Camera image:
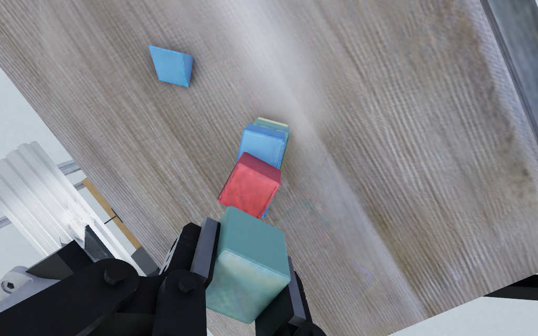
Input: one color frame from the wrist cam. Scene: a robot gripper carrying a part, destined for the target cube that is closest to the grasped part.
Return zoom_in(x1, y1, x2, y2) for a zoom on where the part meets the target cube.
zoom_in(150, 130, 350, 330)
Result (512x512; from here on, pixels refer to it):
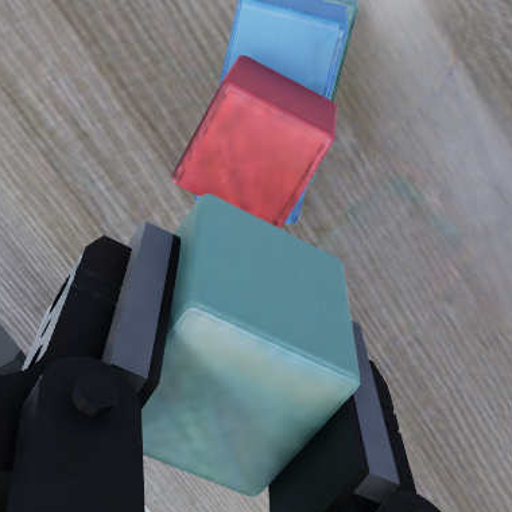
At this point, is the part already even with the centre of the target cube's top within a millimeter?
no
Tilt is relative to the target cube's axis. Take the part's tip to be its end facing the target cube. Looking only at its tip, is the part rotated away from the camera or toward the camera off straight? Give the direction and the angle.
Toward the camera, 8°
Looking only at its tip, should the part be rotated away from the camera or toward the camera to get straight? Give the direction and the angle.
Away from the camera, 8°
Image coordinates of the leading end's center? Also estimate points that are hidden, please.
[233, 282]
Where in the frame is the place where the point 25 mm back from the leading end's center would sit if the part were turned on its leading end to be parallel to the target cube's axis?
[208, 367]
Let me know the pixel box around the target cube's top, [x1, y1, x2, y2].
[169, 78, 335, 238]
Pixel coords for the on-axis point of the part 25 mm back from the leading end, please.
[223, 390]
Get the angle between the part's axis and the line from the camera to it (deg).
40 degrees
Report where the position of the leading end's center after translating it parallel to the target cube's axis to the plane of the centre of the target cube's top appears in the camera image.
[258, 194]
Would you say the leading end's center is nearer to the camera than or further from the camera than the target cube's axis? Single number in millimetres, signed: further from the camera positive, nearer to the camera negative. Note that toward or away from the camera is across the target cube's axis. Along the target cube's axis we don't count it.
8
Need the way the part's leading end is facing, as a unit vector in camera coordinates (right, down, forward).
[-0.03, -0.43, 0.90]
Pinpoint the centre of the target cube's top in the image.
[251, 160]
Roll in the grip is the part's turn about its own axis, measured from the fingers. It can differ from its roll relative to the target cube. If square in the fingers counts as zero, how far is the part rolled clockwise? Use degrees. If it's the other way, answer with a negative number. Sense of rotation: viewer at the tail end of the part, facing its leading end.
1
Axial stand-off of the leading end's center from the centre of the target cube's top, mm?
41 mm
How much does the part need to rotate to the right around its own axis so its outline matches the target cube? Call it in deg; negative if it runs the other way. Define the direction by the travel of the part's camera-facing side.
-5
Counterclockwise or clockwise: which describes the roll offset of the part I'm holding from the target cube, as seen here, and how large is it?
Clockwise, 5°.
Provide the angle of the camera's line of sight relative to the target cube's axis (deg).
22 degrees
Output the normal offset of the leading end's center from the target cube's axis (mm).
9 mm
